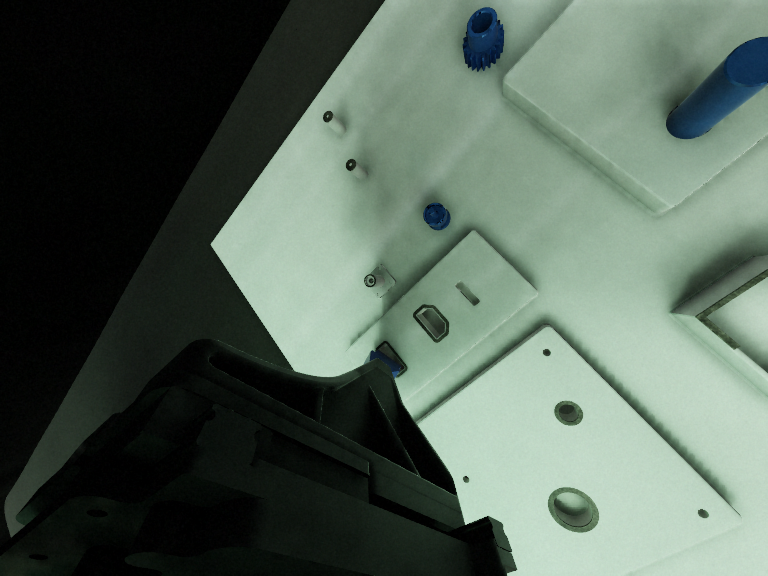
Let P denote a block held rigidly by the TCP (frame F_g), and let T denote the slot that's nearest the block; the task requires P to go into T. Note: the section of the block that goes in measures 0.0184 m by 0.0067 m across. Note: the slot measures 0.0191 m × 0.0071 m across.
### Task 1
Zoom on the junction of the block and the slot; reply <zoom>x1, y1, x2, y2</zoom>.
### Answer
<zoom>350, 310, 450, 410</zoom>
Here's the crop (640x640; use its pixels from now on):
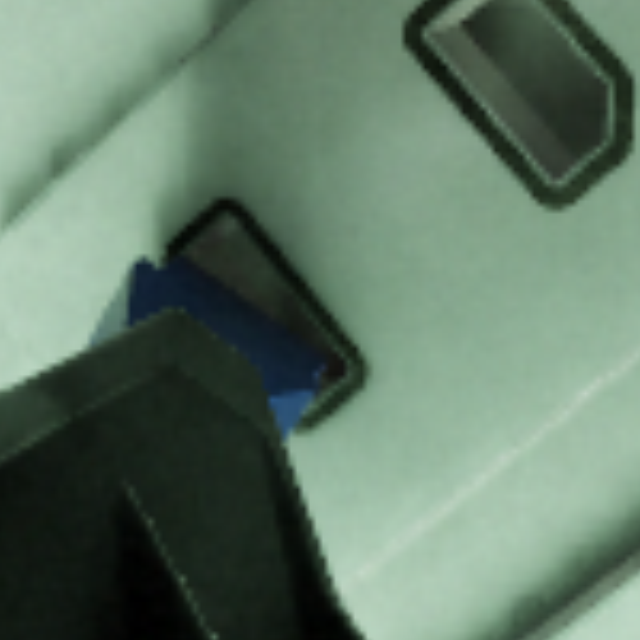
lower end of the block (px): (238, 331)
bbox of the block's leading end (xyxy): [150, 252, 330, 411]
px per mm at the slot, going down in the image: 9.9
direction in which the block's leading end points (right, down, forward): [0.34, -0.04, 0.94]
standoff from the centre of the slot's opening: 1.3 mm
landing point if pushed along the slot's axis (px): (243, 328)
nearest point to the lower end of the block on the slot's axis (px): (257, 317)
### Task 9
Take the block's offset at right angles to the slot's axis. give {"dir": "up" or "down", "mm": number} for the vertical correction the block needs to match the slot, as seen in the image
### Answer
{"dir": "up", "mm": 1.6}
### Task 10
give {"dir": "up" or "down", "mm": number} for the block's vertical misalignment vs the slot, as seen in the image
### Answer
{"dir": "down", "mm": 1.6}
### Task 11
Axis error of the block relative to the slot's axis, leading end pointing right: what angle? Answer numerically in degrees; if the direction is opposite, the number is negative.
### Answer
-2.4
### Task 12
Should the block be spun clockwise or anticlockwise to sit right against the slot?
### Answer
clockwise
